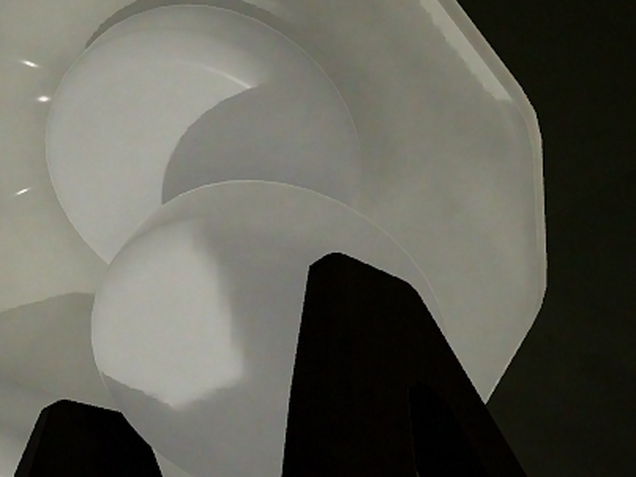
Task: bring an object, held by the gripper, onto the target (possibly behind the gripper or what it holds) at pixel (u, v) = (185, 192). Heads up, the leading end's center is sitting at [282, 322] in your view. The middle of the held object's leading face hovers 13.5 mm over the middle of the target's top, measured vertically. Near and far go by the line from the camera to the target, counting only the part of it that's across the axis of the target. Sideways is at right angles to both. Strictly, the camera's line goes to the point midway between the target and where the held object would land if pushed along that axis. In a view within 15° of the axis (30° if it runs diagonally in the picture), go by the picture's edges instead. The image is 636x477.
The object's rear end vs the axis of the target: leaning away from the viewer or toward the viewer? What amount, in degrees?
Toward, 1.0°
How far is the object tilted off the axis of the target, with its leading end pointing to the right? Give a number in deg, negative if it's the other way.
1.3
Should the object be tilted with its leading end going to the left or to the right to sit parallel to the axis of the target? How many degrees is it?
Left, 1.3°
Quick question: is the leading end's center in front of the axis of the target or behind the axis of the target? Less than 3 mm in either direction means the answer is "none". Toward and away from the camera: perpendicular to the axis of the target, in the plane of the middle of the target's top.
none
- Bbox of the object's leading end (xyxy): [129, 175, 447, 447]
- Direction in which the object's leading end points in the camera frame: [0.29, -0.60, 0.74]
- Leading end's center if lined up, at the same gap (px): [149, 248]
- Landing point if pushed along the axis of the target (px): [310, 262]
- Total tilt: 1.7°
